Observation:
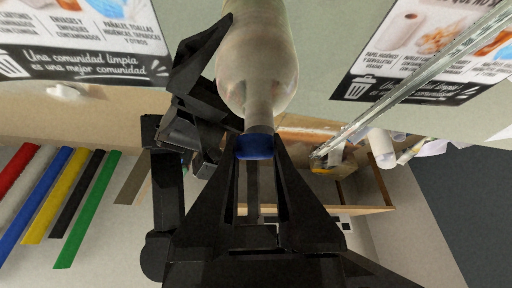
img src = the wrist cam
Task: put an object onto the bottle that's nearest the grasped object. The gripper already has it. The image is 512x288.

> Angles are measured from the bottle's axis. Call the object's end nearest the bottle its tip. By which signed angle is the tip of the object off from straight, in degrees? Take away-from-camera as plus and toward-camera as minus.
-16°
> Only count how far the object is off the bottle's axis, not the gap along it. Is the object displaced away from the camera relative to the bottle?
No
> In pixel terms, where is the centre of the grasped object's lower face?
[254, 138]
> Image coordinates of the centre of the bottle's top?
[259, 133]
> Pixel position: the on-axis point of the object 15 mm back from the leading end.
[255, 157]
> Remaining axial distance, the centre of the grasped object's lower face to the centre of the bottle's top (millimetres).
6.2 mm
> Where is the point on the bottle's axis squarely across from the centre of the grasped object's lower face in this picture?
[260, 140]
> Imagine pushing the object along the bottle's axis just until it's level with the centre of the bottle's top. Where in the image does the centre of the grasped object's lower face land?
[254, 131]
